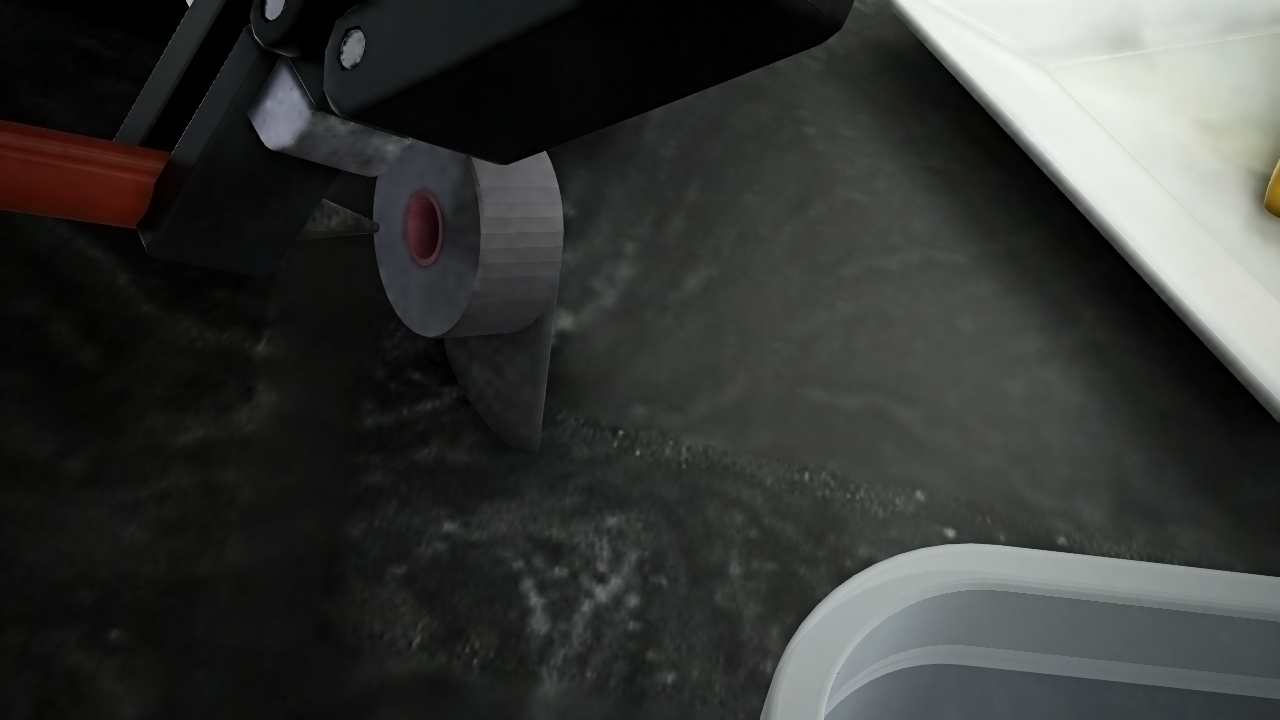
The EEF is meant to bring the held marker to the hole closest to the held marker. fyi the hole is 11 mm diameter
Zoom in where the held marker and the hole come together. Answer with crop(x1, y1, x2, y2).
crop(280, 130, 510, 360)
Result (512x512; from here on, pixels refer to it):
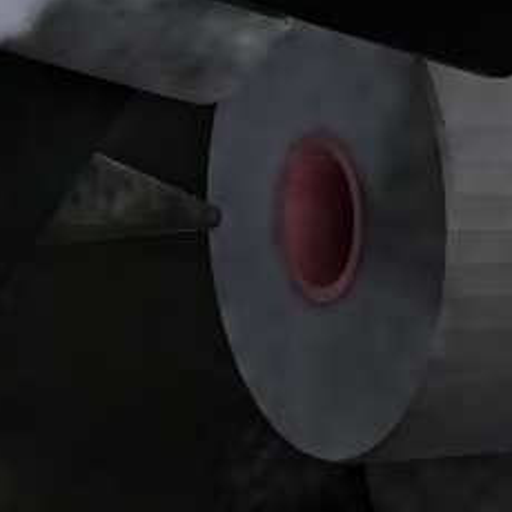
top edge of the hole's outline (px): [316, 146]
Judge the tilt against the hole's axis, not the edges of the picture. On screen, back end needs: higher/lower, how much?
Lower, 9°
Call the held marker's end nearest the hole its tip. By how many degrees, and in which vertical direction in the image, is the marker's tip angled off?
9° down
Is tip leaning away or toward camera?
away
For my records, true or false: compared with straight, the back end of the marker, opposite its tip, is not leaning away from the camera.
True
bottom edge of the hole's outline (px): [321, 288]
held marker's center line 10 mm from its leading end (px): [108, 199]
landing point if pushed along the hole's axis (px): [307, 216]
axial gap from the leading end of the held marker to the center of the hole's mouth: 8 mm
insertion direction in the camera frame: [0.78, -0.08, 0.62]
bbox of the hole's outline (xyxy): [285, 146, 353, 287]
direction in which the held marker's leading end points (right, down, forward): [0.67, 0.06, 0.74]
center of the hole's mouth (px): [318, 217]
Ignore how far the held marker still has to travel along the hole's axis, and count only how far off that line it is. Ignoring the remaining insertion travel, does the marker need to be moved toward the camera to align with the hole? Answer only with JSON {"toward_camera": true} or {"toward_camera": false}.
{"toward_camera": true}
